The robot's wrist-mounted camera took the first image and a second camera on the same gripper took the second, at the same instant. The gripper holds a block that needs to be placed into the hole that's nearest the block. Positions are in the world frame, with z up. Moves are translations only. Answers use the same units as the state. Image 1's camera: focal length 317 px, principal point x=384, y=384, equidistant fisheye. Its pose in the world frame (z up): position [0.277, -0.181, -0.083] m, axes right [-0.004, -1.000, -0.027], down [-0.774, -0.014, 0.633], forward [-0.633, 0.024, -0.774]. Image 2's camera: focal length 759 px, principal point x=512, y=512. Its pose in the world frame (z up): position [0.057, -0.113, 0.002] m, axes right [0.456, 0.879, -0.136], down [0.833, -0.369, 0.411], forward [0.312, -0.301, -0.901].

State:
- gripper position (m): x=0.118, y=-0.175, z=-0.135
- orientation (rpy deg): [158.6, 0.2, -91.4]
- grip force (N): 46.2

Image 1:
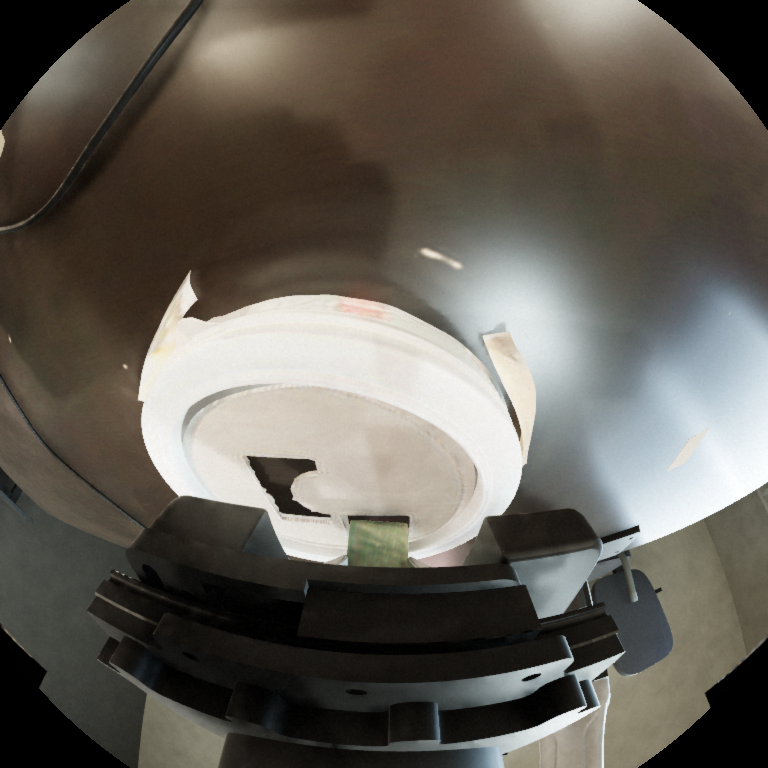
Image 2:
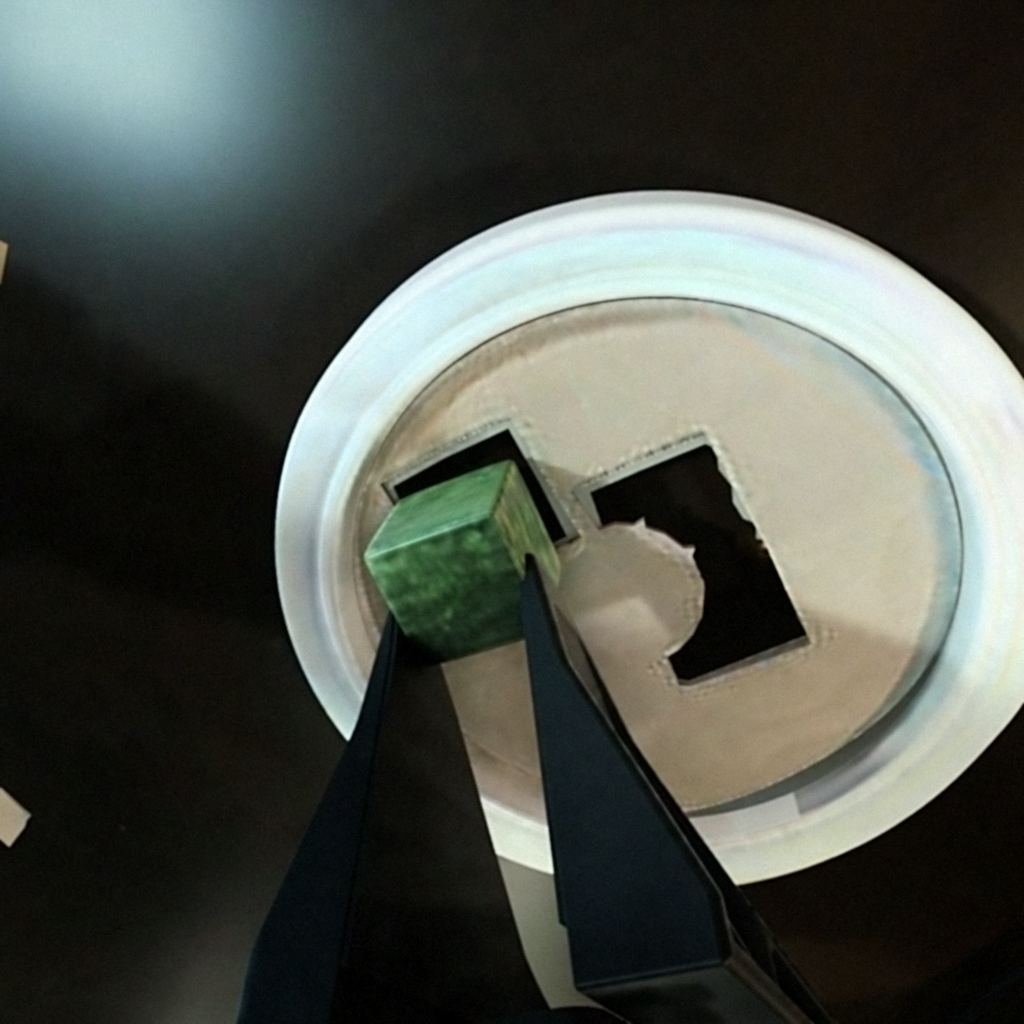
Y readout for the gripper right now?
-0.175

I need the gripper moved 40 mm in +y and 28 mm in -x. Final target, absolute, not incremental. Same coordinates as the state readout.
x=0.090, y=-0.135, z=-0.135
